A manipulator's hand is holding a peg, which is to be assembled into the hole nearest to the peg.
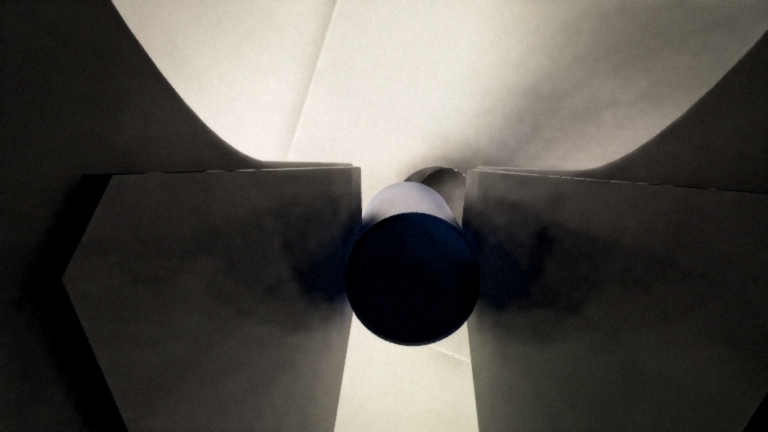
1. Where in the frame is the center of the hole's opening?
(437, 213)
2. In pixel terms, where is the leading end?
(407, 226)
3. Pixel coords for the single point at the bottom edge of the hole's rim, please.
(436, 260)
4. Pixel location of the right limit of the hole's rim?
(483, 214)
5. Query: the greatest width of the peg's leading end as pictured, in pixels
91 px
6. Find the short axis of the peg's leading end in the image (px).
89 px
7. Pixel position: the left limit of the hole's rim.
(391, 212)
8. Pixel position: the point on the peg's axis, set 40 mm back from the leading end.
(411, 266)
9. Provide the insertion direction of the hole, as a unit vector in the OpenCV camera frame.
[0.29, -0.06, 0.96]
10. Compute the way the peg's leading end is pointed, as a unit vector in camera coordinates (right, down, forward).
[0.02, -0.12, 0.99]
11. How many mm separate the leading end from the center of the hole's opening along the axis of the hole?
Can't tell exactly from nearly end-on: roughly 0 to 14 mm. A side view would settle it.
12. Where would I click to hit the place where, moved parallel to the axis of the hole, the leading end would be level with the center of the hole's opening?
(413, 224)
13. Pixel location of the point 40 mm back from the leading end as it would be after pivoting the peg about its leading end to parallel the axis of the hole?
(327, 247)
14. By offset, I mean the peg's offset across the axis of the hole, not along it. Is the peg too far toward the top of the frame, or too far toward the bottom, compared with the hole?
Too far toward the bottom
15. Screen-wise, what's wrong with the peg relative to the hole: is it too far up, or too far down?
It's too far down on the screen.
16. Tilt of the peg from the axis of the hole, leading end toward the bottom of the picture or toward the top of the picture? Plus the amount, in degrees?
up, 3°
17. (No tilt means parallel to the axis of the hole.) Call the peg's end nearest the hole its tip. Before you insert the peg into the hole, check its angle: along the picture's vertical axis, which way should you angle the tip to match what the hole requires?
Down
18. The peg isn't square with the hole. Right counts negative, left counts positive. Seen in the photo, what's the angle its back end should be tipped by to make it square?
16°
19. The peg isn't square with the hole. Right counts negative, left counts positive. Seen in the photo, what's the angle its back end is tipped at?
-16°
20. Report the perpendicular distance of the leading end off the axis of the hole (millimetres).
4.9 mm
